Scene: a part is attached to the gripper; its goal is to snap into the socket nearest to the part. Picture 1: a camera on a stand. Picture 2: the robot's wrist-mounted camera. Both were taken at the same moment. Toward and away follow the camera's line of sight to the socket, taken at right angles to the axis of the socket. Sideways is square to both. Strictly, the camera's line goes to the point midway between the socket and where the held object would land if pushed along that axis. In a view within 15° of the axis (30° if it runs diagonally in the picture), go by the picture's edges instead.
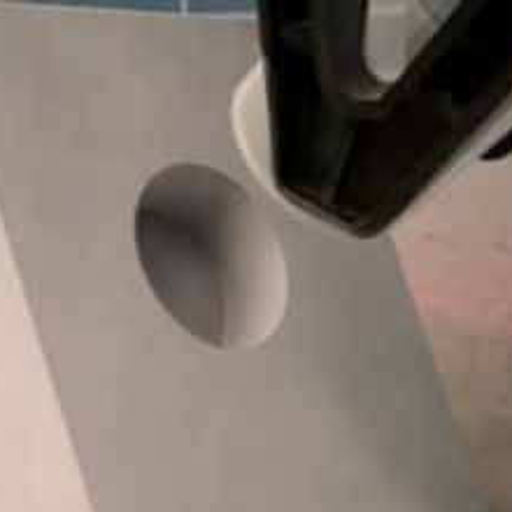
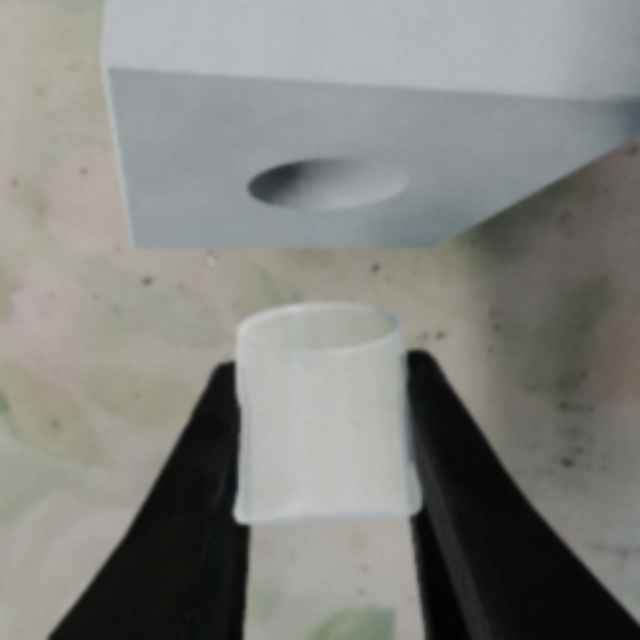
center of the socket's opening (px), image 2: (328, 186)
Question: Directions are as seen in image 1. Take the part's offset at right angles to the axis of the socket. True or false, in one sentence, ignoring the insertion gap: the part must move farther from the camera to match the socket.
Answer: True, it must move farther from the camera.
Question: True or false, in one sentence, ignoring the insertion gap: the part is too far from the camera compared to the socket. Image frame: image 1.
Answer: False, it is not too far from the camera.
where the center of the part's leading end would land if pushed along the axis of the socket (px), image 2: (312, 180)
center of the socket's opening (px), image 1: (214, 254)
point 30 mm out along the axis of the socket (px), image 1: (384, 152)
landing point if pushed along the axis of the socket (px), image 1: (190, 238)
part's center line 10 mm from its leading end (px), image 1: (376, 96)
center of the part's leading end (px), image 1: (319, 154)
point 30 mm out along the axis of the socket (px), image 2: (340, 367)
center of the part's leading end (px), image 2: (319, 328)
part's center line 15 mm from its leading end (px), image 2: (324, 433)
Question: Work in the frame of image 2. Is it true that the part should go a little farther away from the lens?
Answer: Yes
